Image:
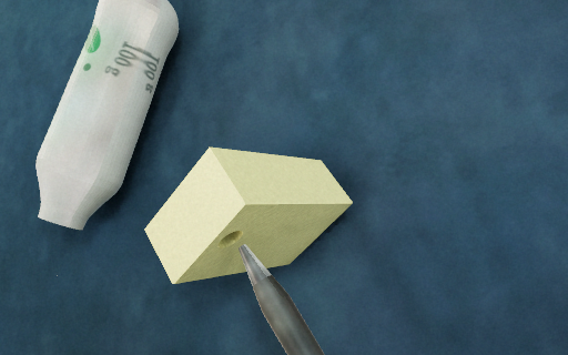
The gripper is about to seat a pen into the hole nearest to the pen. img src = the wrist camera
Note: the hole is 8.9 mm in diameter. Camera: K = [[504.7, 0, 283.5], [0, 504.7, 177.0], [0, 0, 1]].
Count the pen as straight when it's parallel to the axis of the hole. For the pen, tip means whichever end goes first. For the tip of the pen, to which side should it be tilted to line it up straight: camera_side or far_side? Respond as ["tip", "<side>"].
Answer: ["tip", "far_side"]

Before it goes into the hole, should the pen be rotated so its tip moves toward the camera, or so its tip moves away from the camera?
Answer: It should be rotated so its tip moves away from the camera.

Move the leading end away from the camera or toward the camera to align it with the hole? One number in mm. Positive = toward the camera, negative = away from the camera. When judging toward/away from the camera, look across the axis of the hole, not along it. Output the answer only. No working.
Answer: 3.5

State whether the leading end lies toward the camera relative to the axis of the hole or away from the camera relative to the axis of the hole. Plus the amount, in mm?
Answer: 3.5 mm away
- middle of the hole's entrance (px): [230, 239]
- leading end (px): [241, 246]
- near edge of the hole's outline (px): [227, 234]
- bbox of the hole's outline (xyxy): [217, 230, 242, 248]
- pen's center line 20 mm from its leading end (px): [274, 300]
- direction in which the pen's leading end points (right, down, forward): [-0.52, -0.79, 0.31]
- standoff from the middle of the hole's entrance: 2.8 mm
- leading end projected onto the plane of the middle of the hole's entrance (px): [237, 239]
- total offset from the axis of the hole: 4.0 mm
